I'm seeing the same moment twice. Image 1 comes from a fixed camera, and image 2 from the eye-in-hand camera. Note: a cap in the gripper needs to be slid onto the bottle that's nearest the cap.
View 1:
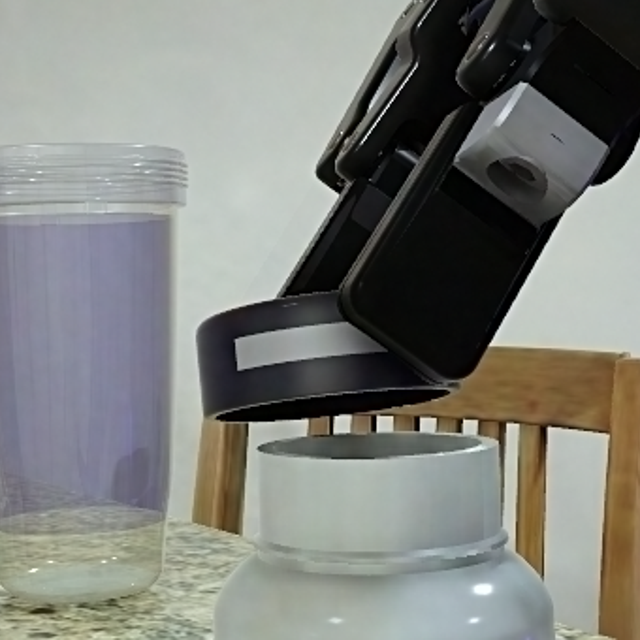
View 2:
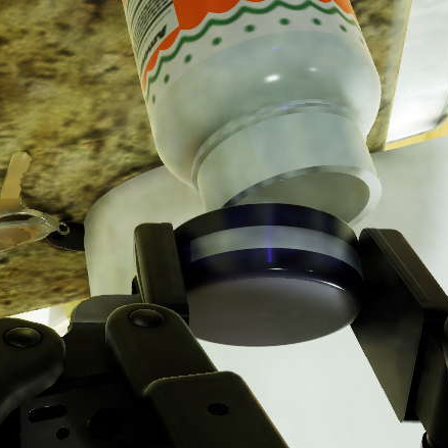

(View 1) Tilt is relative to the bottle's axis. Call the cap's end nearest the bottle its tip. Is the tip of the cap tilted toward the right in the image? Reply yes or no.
yes

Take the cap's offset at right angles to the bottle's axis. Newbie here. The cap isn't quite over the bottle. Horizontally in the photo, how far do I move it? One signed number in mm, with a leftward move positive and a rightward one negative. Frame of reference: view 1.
-6.5 mm

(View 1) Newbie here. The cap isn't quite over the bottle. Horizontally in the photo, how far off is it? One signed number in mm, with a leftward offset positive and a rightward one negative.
+6.5 mm

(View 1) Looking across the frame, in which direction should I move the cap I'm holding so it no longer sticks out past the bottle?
To the right.

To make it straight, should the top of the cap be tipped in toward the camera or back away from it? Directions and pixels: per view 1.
It should be tipped 10 degrees in toward the camera.

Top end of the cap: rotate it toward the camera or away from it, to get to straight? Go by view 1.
Toward

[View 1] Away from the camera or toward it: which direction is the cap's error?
Away from the camera.

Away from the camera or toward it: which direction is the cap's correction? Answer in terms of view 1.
Toward the camera.
